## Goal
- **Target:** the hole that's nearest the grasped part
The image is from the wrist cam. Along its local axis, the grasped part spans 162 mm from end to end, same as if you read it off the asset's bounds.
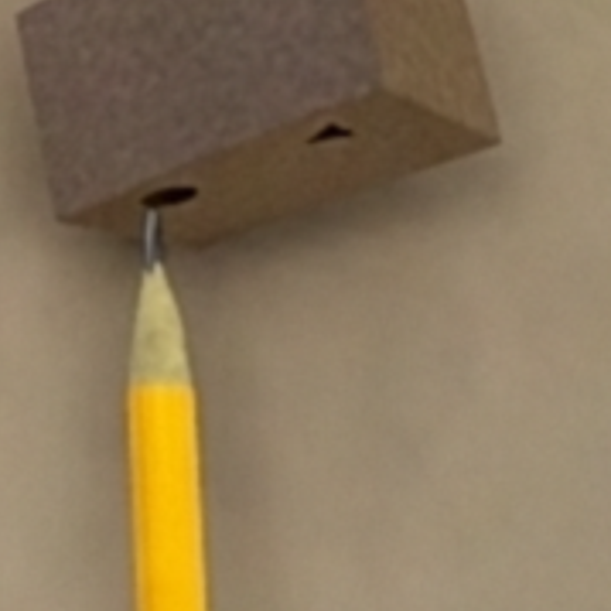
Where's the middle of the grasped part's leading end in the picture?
(151,206)
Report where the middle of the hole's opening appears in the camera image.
(169,197)
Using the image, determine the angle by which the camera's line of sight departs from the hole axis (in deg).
72 deg
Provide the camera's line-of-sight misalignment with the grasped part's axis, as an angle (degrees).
58 deg
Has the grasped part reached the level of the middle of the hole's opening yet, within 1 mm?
yes
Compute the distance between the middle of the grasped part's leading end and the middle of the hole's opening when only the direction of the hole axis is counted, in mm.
0.9 mm
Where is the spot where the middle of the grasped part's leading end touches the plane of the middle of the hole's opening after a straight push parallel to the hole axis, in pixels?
(149,200)
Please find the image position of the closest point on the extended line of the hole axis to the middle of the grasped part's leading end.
(170,203)
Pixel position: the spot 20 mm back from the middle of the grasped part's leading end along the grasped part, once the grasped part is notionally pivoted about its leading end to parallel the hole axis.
(182,360)
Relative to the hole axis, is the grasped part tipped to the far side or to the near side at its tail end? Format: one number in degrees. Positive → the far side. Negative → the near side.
-15
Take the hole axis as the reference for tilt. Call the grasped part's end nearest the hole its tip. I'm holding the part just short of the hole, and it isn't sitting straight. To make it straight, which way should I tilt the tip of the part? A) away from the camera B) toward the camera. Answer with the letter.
B
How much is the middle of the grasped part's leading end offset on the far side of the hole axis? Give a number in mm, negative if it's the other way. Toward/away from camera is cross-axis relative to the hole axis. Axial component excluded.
-0.3
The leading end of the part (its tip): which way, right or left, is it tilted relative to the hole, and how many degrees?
Right, 7°
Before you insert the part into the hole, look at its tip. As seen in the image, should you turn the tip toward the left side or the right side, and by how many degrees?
The left side, 7 degrees
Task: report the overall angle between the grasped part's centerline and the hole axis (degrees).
16 deg
